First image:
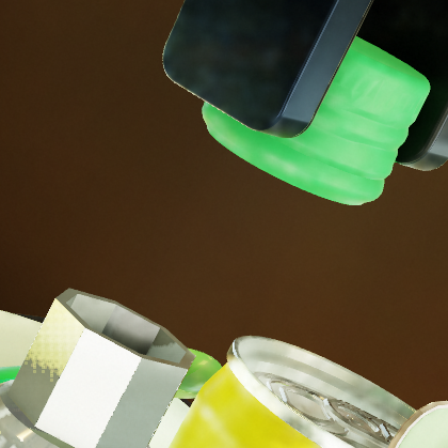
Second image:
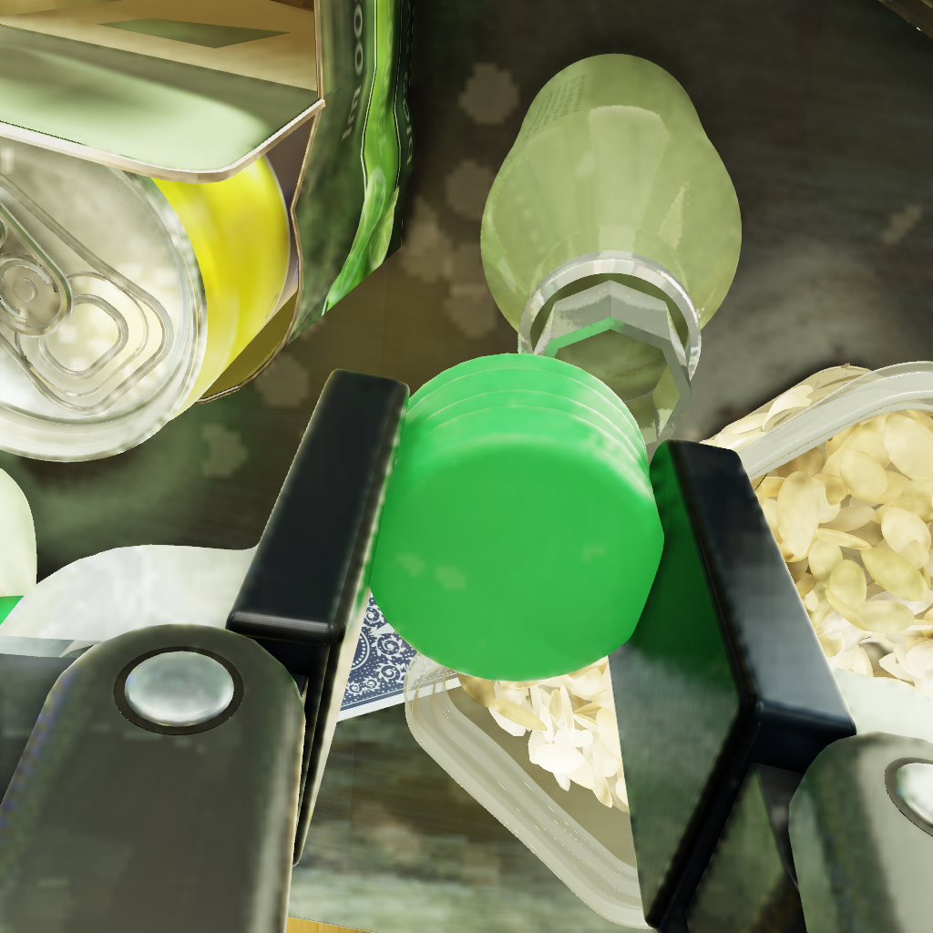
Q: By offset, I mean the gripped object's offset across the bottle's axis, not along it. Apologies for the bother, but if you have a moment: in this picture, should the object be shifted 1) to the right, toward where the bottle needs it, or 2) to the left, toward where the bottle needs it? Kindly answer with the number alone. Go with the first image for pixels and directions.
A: 2

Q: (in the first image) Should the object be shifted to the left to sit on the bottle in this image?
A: Yes

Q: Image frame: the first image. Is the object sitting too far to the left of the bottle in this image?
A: No

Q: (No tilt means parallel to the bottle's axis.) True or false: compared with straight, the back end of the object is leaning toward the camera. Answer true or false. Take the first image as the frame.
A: true

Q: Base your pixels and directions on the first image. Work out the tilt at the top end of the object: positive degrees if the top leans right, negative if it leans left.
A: -2.5°

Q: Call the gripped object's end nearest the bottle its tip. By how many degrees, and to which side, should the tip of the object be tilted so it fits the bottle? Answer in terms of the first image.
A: 2.5° to the left

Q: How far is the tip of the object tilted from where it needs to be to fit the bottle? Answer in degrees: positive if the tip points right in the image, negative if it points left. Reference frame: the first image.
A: +2.5°

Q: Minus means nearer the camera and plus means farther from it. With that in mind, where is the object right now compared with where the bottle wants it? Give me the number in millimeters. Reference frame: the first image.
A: +6 mm
